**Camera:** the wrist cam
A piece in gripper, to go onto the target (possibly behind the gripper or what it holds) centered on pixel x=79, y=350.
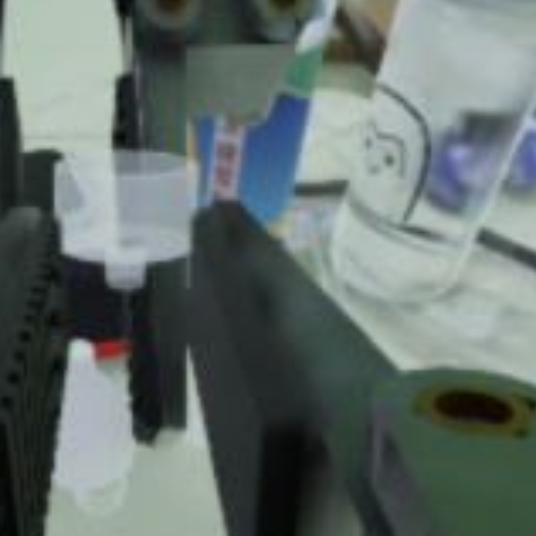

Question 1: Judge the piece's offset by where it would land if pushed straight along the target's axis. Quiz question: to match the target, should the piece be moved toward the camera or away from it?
Away from it
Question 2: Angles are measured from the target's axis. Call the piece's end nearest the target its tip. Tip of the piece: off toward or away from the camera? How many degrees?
Toward, 21°
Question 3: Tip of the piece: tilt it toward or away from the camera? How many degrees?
Away, 21°
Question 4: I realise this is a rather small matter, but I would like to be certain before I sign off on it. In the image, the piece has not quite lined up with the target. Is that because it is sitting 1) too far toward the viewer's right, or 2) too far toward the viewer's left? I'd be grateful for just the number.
1
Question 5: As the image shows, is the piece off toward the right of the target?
Yes
